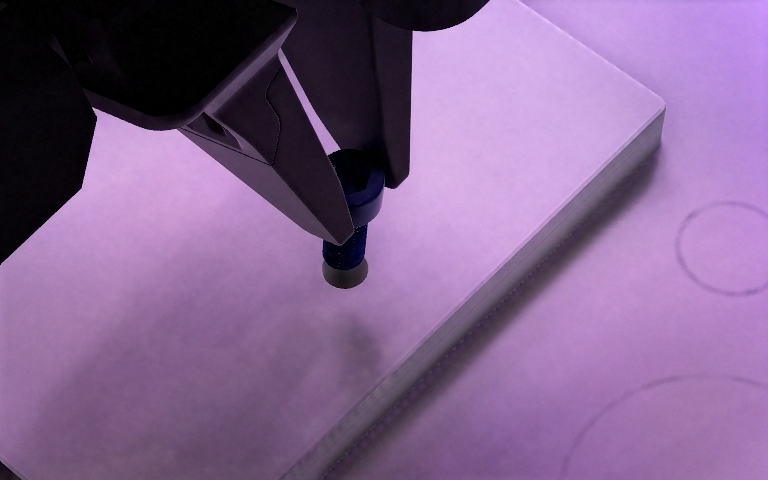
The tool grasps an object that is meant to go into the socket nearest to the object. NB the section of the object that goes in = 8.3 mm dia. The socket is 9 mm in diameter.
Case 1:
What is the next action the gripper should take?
Swing the object's rear end 4 degrees left and 4 degrees farther from the camera, pivoting on its leading end. Move the object 3.1 mm farther from the camera. Then push it straight in.
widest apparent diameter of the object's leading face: 42 px
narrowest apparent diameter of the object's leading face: 36 px
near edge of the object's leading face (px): (343, 271)
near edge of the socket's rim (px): (345, 288)
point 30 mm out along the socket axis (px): (342, 182)
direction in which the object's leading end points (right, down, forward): [-0.08, 0.49, 0.87]
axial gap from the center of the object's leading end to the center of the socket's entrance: 10.4 mm
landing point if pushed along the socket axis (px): (344, 282)
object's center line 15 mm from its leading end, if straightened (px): (342, 209)
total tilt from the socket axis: 6 degrees
